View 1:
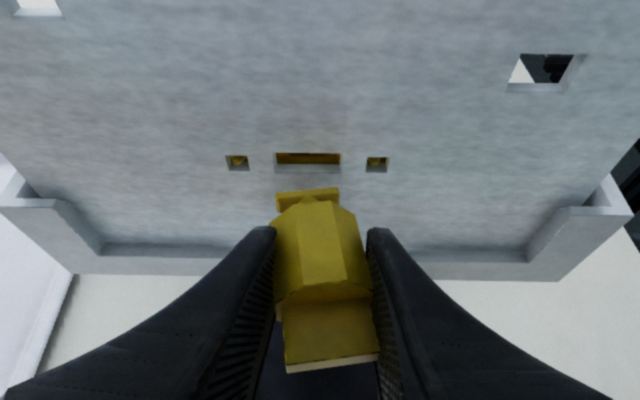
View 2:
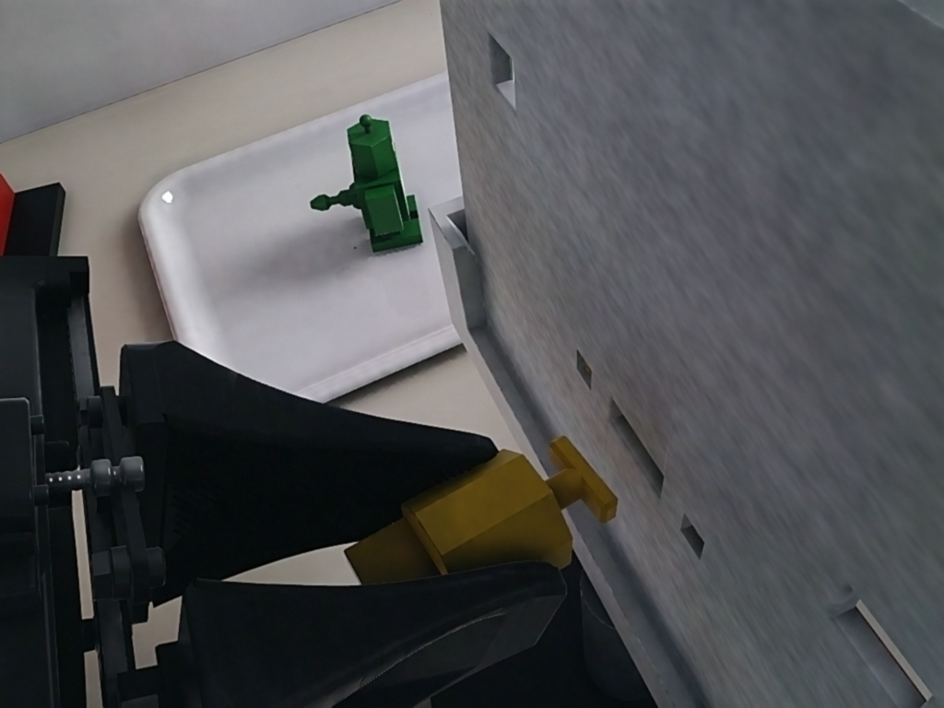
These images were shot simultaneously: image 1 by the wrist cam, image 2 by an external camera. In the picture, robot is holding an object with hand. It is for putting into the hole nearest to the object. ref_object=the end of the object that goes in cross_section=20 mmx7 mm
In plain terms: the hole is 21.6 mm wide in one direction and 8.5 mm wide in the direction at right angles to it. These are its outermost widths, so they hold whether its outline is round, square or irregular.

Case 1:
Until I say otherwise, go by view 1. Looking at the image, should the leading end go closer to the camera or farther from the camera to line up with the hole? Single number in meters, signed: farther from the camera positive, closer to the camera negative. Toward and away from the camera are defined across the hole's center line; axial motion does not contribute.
-0.0038
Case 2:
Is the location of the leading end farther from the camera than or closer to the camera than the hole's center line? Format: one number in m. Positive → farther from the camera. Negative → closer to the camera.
0.0038
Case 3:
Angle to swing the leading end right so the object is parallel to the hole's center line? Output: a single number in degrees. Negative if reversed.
9
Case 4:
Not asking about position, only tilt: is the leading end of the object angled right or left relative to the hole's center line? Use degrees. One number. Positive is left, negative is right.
9
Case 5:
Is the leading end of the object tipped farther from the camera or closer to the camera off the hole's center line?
farther
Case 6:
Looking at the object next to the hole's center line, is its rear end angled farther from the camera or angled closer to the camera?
closer
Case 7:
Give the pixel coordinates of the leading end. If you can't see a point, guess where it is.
[306, 194]
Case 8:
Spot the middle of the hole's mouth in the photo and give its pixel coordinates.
[307, 164]
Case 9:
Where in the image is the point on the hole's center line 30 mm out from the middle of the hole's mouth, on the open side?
[303, 241]
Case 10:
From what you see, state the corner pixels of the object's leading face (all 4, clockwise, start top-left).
[274, 190], [338, 184], [336, 199], [276, 204]
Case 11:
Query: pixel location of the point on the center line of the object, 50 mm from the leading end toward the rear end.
[331, 352]
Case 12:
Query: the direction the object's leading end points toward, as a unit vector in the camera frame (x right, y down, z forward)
[-0.14, -0.75, 0.64]
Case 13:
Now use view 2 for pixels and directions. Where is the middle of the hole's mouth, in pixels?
[633, 446]
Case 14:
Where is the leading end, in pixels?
[591, 473]
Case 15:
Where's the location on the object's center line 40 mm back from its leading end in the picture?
[426, 568]
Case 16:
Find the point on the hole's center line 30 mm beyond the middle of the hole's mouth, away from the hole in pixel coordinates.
[502, 498]
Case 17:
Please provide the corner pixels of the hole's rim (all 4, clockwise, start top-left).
[610, 396], [661, 474], [658, 497], [608, 420]
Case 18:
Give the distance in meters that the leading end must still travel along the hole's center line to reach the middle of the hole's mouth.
0.0099 m
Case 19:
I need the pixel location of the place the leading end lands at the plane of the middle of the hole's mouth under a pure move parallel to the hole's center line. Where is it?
[632, 456]
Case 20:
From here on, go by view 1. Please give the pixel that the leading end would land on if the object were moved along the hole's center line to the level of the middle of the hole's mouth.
[307, 172]
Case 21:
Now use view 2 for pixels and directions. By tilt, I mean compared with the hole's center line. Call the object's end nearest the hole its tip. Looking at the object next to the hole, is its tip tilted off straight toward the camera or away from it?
Its tip is tilted off away from the camera.
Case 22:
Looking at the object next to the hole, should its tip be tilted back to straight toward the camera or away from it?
Its tip should be tilted back toward the camera.
